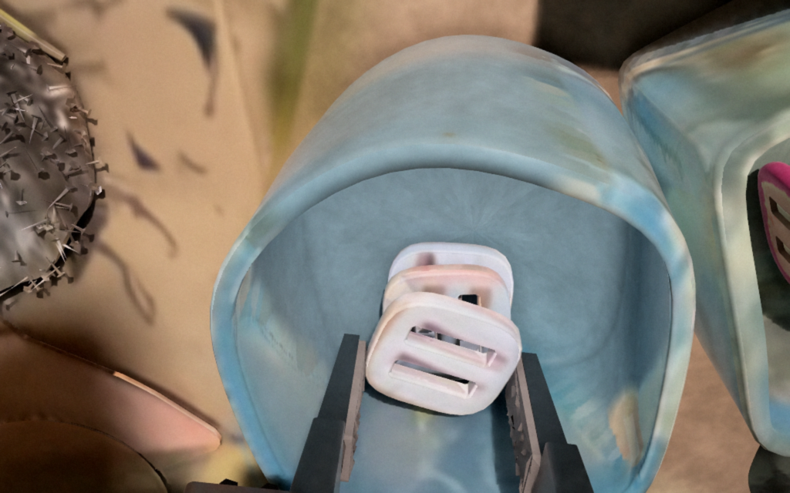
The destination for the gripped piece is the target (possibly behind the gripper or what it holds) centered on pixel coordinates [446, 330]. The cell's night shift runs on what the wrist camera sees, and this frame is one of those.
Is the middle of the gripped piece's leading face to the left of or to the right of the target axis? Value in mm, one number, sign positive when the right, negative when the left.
-1
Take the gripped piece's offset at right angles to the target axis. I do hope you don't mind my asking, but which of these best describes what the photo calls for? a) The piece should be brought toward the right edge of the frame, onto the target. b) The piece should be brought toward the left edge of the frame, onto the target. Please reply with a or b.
a
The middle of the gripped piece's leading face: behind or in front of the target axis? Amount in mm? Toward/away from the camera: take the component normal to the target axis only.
in front, 3 mm
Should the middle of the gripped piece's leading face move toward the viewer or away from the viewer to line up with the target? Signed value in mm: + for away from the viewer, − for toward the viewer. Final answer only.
3
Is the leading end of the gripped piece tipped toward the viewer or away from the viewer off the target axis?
toward
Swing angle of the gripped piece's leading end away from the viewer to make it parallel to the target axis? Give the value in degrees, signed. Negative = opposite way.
5.3
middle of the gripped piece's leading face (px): [441, 349]
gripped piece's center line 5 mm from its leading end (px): [441, 361]
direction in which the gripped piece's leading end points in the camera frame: [0.06, -0.57, 0.82]
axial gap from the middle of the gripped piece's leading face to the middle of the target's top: 13 mm
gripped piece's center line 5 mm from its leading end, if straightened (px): [441, 360]
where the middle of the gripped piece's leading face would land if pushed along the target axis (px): [441, 322]
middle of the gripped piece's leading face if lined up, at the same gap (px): [446, 357]
